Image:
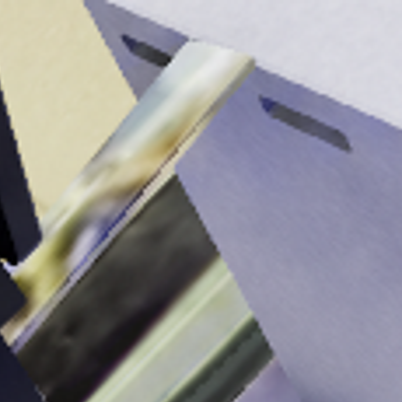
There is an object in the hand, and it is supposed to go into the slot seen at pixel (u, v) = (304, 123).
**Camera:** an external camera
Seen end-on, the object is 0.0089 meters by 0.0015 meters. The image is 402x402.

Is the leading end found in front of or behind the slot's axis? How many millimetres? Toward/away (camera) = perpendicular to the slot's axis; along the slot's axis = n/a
in front, 3.9 mm
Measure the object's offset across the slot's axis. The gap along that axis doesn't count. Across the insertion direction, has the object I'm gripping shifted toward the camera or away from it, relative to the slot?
It has shifted toward the camera.
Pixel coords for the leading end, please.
[224, 50]
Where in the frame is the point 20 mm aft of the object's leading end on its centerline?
[73, 232]
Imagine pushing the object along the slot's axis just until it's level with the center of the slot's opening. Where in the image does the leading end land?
[232, 40]
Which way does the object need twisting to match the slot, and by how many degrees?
Clockwise, 12°
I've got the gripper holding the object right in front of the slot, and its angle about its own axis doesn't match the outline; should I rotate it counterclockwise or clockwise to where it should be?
Rotate it 12° clockwise.
